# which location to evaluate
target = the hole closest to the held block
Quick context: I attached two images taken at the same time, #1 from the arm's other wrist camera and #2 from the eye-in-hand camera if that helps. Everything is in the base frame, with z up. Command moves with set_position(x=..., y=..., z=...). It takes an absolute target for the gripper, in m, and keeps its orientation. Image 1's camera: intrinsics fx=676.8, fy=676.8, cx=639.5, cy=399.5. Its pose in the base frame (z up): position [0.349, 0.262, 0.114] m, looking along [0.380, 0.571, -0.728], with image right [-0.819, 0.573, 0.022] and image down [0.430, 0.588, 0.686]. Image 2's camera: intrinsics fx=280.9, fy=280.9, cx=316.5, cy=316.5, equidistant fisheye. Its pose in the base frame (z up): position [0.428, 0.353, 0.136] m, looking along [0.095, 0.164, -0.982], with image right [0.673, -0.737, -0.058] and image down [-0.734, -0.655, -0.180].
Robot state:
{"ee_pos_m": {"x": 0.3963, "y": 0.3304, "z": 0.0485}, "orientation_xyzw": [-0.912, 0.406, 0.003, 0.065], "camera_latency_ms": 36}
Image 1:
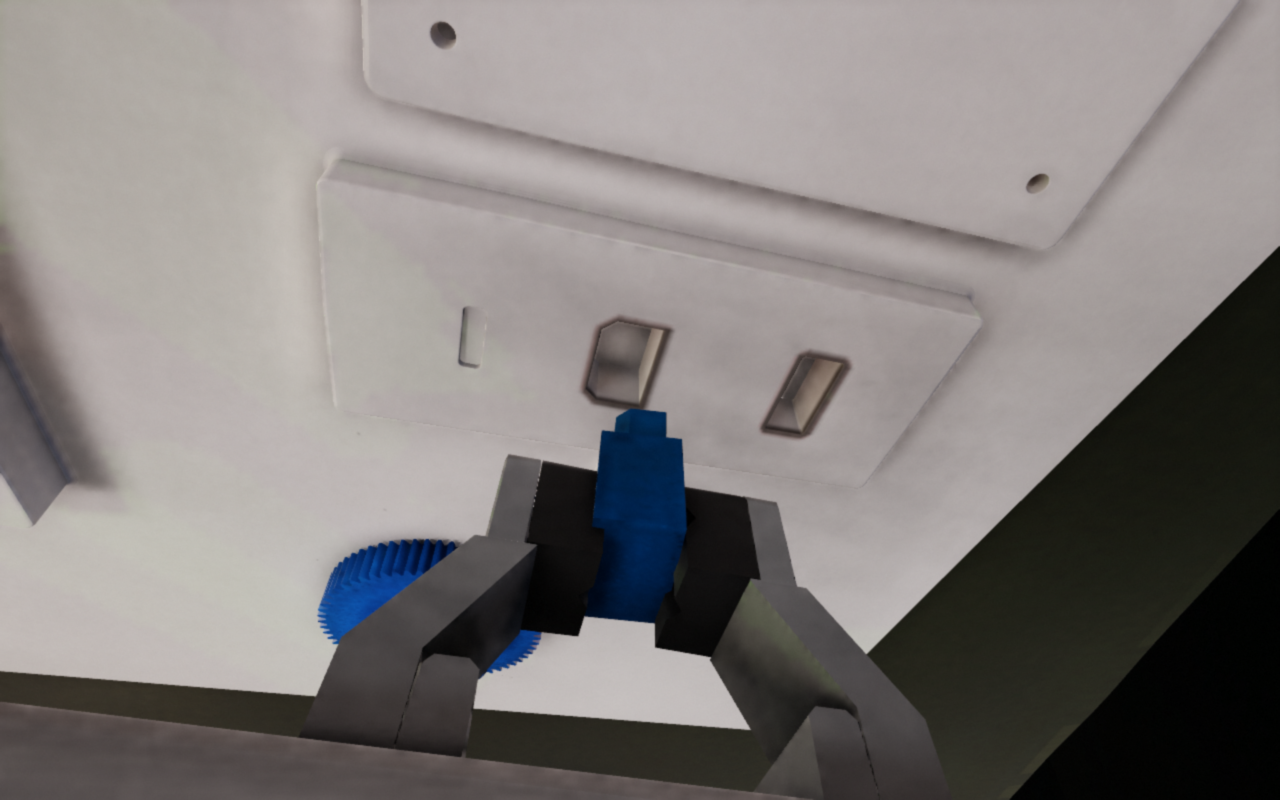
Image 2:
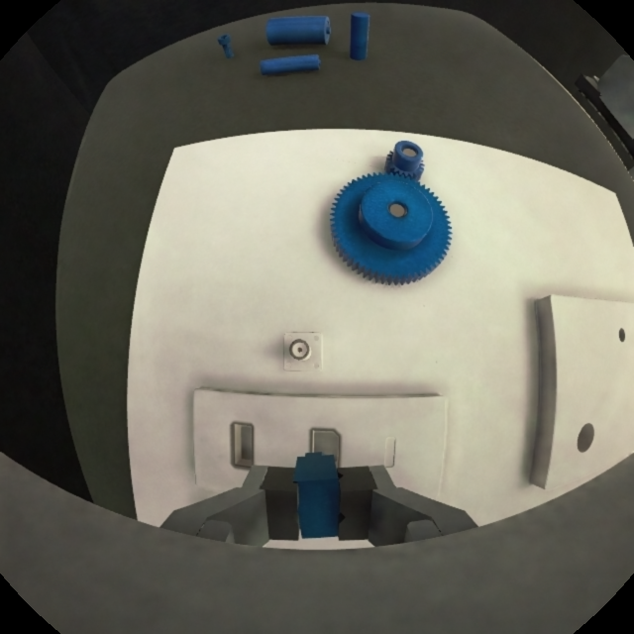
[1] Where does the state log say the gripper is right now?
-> {"x": 0.3963, "y": 0.3304, "z": 0.0485}

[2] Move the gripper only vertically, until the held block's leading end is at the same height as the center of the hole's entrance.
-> set_position(x=0.3963, y=0.3304, z=0.0267)
